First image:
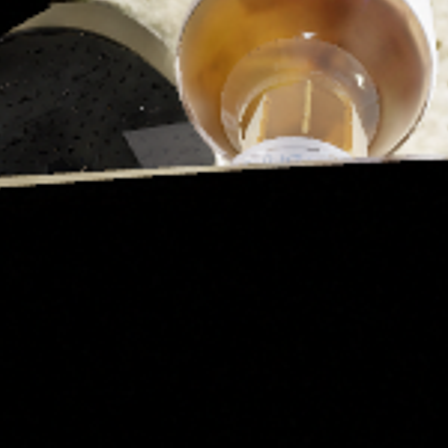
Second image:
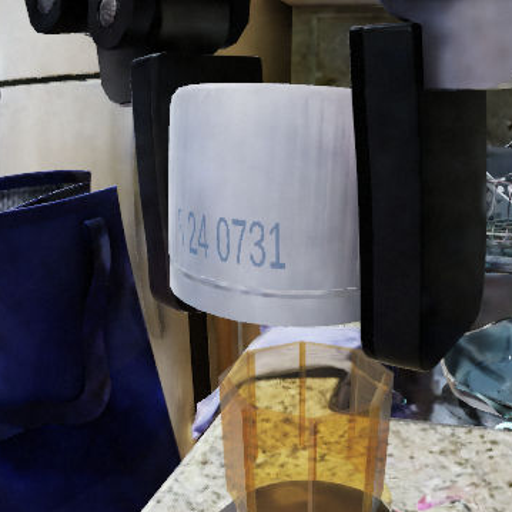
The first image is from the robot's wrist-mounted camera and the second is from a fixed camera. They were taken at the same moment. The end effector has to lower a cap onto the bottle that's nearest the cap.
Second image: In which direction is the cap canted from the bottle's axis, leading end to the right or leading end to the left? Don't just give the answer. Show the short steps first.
Leading end at (287,283)
20 mm back along its center line: (294,128)
If it were straight, that would be at (289,128)
The difference has a component of 5.5 px to the right
At about 8.08 px/mm, that's 5.5 / 8.08 = 0.7 mm
Its back end leans asin(0.7 / 20) = 2° that way, so its leading end points to the left
So: left

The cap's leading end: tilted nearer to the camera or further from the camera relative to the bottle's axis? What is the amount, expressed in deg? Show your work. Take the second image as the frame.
If it were straight, the cap would be seen about 71° from end-on
It's seen about 72° from end-on
Its back end leans 72 - 71 = 1° further from the camera, so its leading end points nearer to the camera
So: nearer, 1°

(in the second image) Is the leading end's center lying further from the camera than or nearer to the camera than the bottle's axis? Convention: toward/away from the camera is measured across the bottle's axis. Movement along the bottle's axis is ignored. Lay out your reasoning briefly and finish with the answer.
The second image: leading end at (287,283), bottle at (307,375)
The first image: leading end at (297,212), bottle at (302,189)
Let g be the gap along the axis, d the offset away from the second image's camera, and s the offset to the right in the second image
s ≈ -2.8 mm
In the second image it looks 11.9 mm out along the axis: 0.88 g + 0.47 d + 0.01 s = 11.9
In the first image it looks -0.5 mm across the axis (right is positive): 0.7 d - 0.72 s = -0.5
Solving: g = 15.5 mm, d = -3.6 mm
So: nearer
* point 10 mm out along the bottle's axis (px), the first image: (299,217)
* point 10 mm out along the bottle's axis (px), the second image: (308,312)
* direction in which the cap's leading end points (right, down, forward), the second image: [-0.05, 0.98, 0.20]
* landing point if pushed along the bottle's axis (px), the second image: (287,387)
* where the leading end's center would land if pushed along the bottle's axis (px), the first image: (301,167)

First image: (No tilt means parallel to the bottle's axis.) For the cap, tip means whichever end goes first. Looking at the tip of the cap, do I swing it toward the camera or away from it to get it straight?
Away

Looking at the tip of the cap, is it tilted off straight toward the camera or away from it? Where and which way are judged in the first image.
Toward
